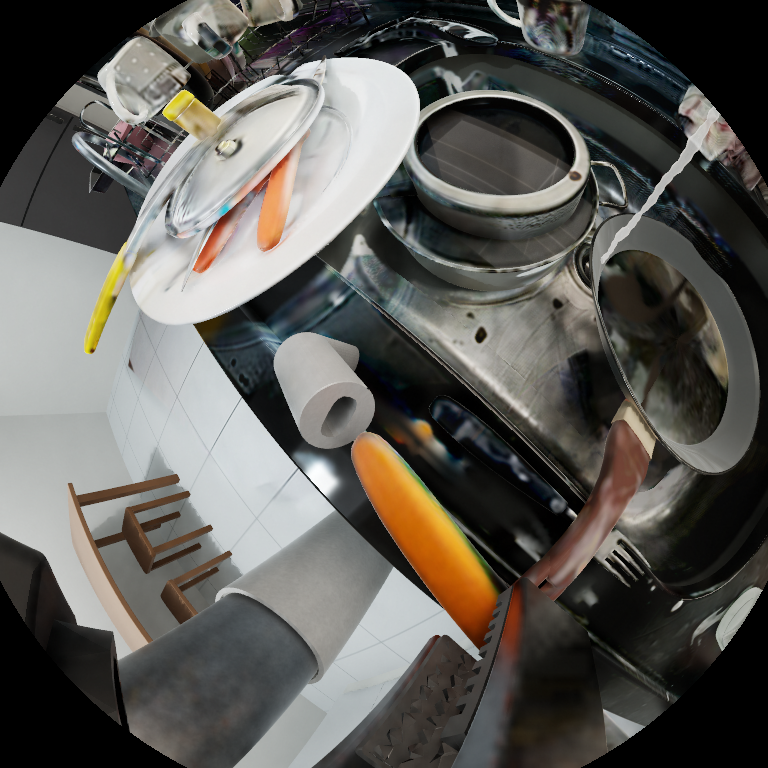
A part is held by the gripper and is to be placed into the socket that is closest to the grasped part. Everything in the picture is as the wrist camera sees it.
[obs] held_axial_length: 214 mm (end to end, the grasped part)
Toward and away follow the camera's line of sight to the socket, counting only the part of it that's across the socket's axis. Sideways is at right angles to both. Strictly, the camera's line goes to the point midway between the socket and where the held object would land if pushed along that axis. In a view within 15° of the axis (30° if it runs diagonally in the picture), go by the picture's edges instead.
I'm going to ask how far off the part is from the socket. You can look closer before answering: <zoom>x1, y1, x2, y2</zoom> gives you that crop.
<zoom>280, 350, 490, 560</zoom>
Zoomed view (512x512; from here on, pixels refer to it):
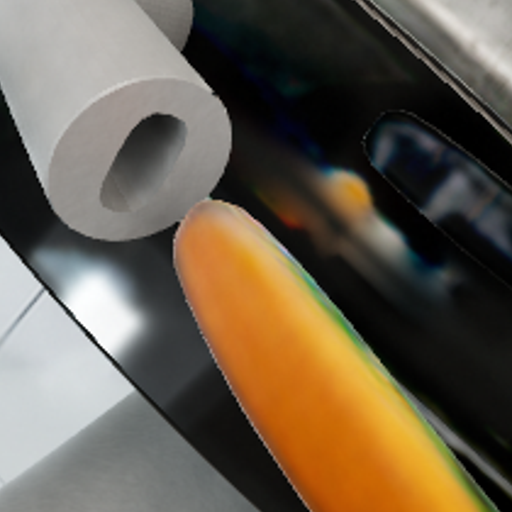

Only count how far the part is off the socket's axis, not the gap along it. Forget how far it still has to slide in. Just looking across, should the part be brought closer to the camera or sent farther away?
closer

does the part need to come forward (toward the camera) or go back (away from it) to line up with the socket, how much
forward, 5.6 mm

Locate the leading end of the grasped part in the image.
[196, 222]

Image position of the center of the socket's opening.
[143, 165]

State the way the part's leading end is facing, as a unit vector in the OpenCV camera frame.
[-0.47, -0.49, 0.74]

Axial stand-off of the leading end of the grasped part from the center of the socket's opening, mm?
10.2 mm

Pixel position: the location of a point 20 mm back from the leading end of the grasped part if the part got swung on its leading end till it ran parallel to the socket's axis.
[264, 320]

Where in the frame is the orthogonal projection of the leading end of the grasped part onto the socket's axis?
[170, 207]

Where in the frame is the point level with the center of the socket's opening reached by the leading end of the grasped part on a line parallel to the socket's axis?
[168, 180]
